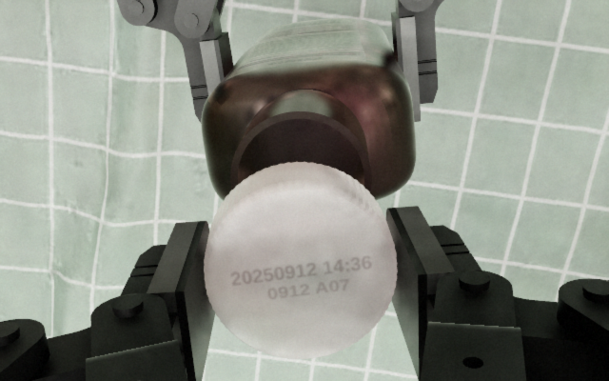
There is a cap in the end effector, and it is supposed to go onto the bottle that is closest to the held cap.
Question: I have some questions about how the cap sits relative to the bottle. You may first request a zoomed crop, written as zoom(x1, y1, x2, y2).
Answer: zoom(90, 30, 430, 370)
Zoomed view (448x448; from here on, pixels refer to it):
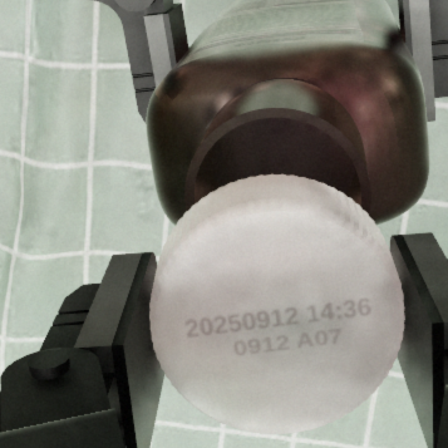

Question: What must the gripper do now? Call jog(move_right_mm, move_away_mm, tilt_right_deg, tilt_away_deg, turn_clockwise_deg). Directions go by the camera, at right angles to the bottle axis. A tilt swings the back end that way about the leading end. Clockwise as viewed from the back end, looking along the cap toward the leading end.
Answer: jog(-2.3, -11.1, -5, 2, 0)

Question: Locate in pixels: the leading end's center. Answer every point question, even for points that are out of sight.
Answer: (275,287)

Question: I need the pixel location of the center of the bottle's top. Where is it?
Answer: (277,199)

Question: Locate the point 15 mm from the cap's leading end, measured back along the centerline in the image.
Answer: (278,325)

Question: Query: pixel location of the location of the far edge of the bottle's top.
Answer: (263,283)

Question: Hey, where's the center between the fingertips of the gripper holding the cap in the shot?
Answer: (277,308)

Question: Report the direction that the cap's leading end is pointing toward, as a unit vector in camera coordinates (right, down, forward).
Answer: [-0.03, -0.32, 0.95]

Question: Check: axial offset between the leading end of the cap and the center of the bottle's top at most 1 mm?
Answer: no

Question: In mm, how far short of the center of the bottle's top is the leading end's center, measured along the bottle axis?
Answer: 14.3 mm

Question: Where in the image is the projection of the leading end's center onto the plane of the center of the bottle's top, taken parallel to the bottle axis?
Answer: (280,255)

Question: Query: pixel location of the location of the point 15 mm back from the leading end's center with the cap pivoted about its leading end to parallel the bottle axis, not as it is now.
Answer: (269,327)

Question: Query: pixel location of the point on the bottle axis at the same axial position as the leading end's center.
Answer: (272,227)
